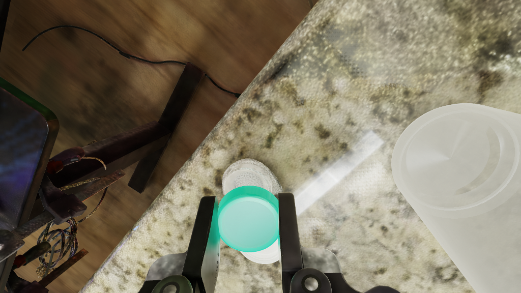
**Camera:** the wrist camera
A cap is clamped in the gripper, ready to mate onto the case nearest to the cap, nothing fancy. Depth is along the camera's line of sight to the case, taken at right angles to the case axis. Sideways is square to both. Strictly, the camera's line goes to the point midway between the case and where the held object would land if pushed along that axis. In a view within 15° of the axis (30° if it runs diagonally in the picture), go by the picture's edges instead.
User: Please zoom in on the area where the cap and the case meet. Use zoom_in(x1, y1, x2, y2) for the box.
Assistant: zoom_in(200, 150, 330, 280)
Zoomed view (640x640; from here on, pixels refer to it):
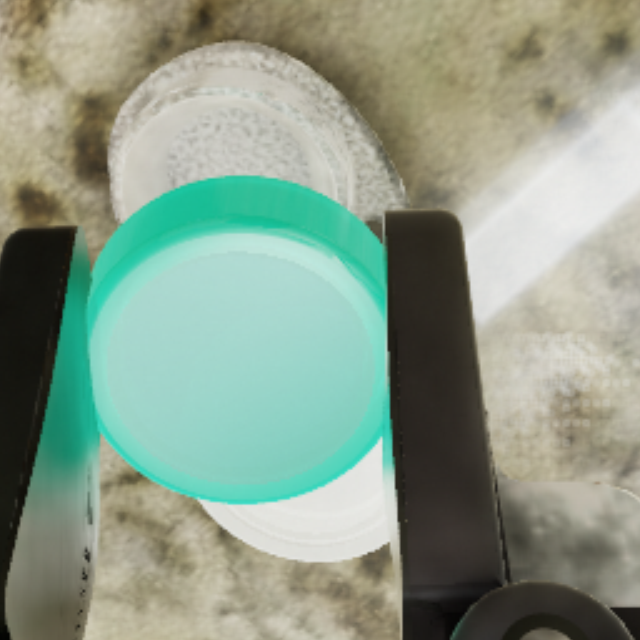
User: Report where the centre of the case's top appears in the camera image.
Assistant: [228, 198]
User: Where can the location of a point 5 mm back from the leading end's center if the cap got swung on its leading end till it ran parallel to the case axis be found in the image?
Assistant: [234, 349]
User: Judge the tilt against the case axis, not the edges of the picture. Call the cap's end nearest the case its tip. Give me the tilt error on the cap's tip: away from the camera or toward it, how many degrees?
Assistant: Away from the camera, 4°
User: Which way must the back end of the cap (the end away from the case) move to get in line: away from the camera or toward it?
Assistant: Away from the camera
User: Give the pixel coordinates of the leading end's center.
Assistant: [245, 320]
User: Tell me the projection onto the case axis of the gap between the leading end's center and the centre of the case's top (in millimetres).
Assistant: 22.4 mm
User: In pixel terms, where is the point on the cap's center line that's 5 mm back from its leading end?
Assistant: [242, 349]
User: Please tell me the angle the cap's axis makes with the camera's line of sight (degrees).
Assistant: 32°
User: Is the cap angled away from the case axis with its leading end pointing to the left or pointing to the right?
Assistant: Left
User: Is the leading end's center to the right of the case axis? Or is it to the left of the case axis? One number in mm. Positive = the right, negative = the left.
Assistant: 6.6
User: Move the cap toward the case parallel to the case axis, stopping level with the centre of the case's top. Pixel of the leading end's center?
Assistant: [285, 211]
